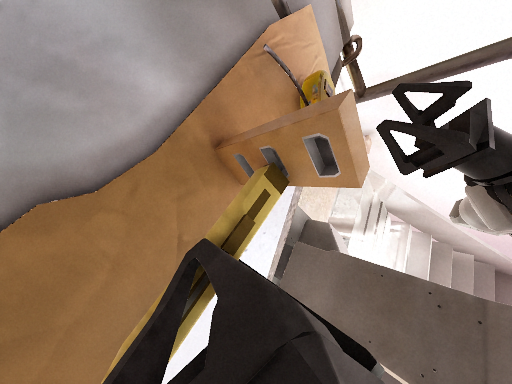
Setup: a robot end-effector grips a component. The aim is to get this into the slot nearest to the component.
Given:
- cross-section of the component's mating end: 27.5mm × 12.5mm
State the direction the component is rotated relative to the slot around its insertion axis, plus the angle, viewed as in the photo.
counterclockwise, 11.3°
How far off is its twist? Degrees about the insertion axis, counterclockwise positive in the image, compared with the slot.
+11.3
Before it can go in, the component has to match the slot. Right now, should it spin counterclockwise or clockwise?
clockwise
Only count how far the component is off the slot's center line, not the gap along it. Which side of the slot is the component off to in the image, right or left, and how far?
Right, 6 mm
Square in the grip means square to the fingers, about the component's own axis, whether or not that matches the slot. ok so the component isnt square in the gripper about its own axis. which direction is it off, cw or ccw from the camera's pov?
ccw
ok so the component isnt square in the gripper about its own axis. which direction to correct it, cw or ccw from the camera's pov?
cw
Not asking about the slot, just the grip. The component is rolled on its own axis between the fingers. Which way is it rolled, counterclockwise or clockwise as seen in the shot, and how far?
Counterclockwise, 10.2°
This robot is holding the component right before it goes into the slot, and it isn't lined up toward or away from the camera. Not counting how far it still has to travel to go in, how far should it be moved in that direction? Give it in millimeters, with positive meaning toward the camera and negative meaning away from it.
+8 mm
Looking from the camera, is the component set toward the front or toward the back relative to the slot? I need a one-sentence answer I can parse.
It is set toward the back.
